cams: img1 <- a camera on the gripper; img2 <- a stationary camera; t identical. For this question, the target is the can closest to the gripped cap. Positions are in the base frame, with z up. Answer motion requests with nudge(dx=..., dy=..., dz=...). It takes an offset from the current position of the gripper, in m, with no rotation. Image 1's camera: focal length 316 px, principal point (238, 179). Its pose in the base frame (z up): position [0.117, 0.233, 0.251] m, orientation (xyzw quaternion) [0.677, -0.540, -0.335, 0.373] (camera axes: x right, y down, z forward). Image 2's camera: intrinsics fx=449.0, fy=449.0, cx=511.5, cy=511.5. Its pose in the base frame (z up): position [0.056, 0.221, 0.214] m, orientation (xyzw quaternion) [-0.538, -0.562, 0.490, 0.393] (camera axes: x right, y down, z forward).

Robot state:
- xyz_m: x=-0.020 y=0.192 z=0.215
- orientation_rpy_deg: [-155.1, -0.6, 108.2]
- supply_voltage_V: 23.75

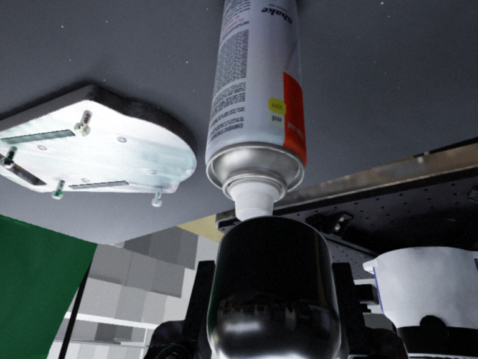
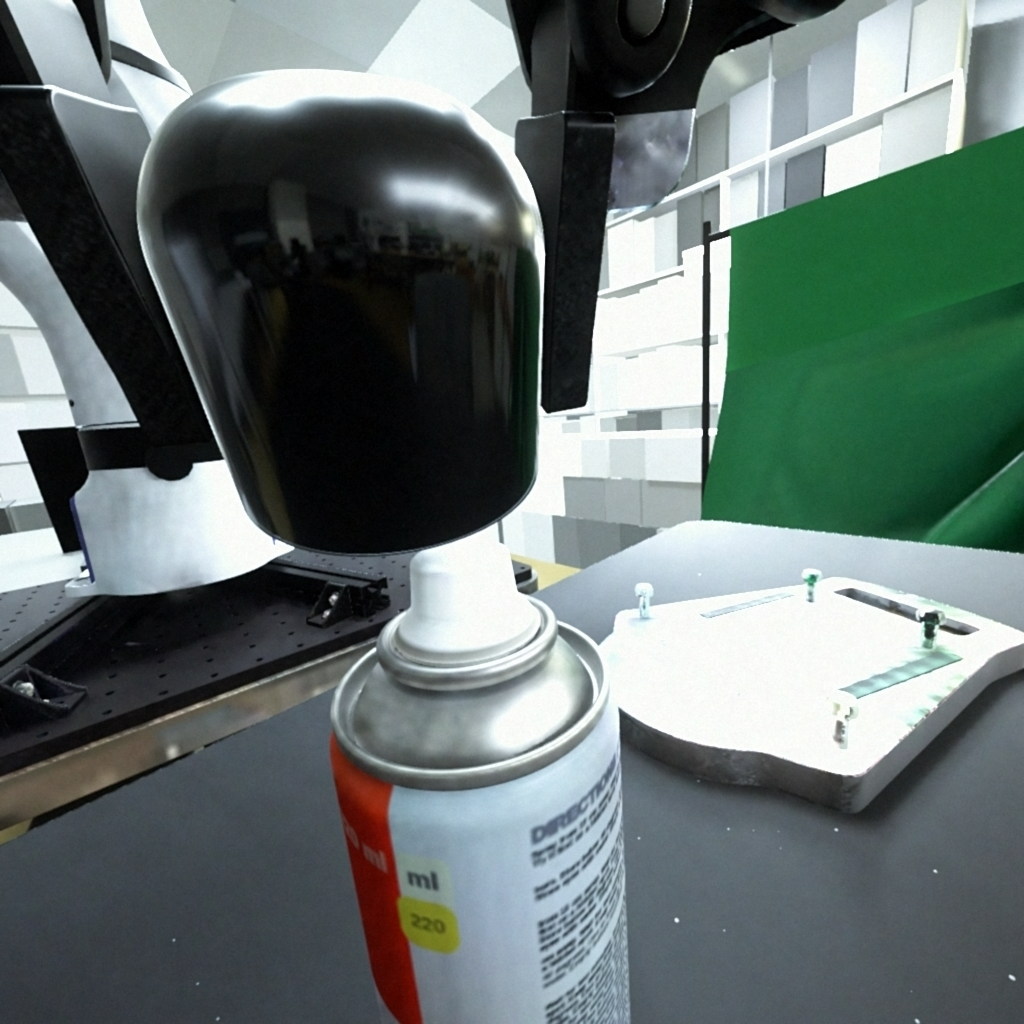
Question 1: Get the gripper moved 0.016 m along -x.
nudge(dx=-0.016, dy=0.000, dz=0.000)
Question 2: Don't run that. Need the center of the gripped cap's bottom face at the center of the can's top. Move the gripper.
nudge(dx=0.008, dy=0.012, dz=-0.016)
